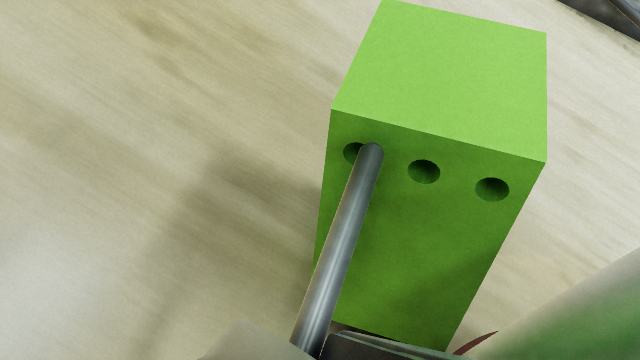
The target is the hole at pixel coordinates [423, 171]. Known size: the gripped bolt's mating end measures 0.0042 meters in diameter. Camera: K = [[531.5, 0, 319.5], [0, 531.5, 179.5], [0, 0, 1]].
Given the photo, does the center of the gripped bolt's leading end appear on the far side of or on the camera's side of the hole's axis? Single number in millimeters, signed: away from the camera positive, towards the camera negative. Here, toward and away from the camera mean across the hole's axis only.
-3

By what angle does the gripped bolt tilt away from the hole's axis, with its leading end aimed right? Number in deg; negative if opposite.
+0.3

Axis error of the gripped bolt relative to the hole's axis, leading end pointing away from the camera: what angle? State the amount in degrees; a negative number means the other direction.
-3.5

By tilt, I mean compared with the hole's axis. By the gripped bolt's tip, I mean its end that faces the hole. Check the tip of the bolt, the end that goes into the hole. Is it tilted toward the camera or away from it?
Toward the camera

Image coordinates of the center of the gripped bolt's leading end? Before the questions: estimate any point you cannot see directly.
[373, 148]

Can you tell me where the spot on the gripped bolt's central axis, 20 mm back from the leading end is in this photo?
[340, 243]

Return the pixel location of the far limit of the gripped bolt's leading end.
[371, 157]

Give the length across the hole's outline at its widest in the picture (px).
34

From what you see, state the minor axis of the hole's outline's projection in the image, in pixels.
24

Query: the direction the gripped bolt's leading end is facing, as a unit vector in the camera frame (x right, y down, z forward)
[0.30, -0.71, 0.64]

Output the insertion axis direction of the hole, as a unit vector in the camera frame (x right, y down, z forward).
[0.29, -0.67, 0.68]

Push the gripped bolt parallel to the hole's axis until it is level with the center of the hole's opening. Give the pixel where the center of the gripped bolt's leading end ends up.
[374, 144]

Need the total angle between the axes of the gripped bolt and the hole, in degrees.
3.5
